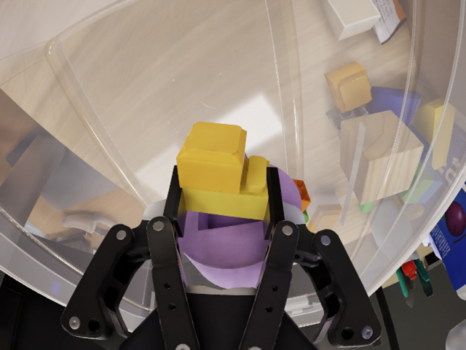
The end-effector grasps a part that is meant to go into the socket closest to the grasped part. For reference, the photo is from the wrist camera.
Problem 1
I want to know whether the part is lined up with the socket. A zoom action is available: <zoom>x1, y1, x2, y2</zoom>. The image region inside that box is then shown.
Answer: <zoom>150, 110, 320, 280</zoom>
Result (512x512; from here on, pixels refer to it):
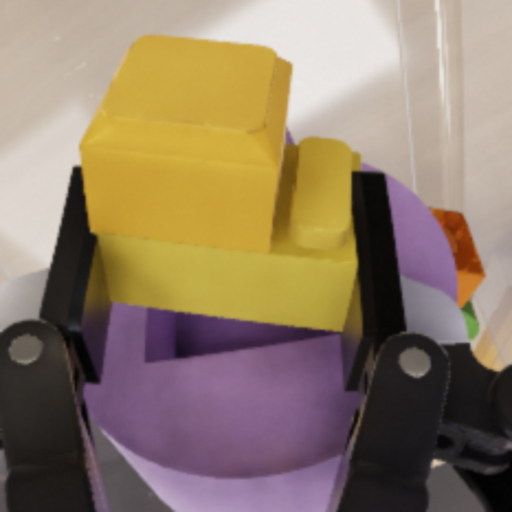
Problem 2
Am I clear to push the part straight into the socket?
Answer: Not yet. Swing the part's rear end 15° left, pivoting on its leading end. Roll it 10° counterclockwise, as seen from its rear end. Move the part 2.1 mm right and 6.5 mm away from the camera. Then slide it straight in.
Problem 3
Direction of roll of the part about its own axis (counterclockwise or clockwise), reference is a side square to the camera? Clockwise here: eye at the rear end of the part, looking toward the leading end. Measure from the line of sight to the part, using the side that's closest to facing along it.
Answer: clockwise
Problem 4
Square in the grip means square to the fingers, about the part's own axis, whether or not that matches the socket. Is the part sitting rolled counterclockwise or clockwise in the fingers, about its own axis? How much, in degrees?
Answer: clockwise, 6°
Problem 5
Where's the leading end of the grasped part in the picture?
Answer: (231, 258)
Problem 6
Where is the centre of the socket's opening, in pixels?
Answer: (250, 285)
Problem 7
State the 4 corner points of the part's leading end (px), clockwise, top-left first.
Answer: (136, 194), (347, 220), (344, 332), (100, 300)
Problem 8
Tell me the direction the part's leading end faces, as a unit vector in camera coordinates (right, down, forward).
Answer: [-0.06, 0.75, 0.66]
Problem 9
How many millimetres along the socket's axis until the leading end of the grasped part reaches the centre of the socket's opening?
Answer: 18.5 mm
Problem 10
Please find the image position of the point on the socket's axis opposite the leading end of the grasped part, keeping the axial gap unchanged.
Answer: (233, 233)
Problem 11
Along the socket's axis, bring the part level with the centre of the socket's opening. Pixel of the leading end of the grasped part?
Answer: (249, 309)
